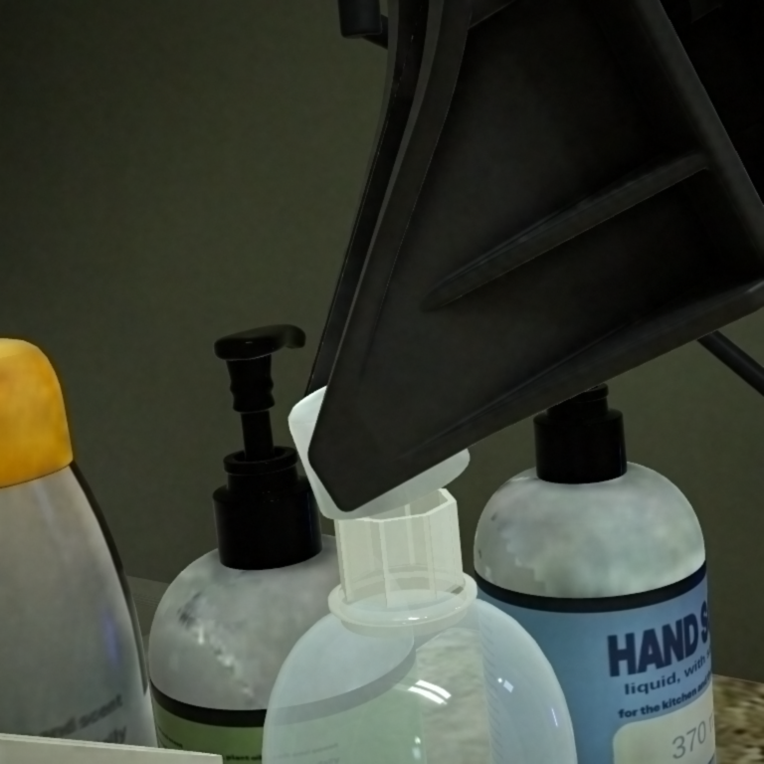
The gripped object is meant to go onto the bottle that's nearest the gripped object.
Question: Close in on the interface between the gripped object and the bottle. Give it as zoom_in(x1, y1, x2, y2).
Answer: zoom_in(280, 350, 510, 580)
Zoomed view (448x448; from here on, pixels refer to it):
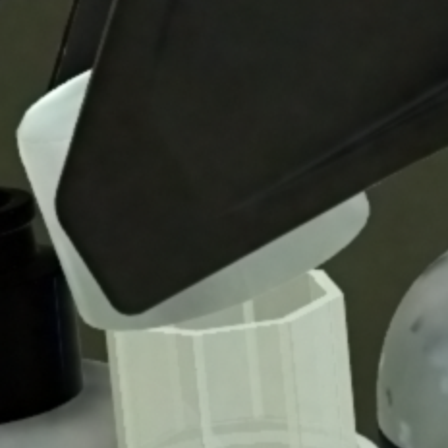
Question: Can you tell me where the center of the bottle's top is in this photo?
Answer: (220, 297)
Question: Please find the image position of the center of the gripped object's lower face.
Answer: (225, 260)
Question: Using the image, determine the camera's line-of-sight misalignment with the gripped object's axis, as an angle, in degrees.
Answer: 73°
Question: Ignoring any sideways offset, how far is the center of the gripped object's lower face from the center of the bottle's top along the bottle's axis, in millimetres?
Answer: 4.3 mm
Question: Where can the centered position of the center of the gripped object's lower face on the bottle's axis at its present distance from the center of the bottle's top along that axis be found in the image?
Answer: (216, 254)
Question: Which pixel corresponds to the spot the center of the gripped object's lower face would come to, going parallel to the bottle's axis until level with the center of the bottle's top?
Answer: (229, 304)
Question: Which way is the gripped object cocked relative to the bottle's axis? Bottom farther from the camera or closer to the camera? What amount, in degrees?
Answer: farther, 2°
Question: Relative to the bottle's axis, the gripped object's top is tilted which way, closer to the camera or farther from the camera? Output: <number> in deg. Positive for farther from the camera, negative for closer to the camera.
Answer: -2
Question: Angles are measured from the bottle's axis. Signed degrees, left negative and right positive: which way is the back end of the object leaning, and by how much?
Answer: -15°
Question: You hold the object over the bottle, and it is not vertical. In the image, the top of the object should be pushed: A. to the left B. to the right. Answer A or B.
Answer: B
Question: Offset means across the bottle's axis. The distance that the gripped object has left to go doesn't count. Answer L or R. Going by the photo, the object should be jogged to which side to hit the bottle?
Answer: L
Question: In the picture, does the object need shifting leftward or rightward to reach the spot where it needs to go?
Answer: It needs shifting leftward.
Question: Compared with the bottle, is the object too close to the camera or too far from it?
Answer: Too close
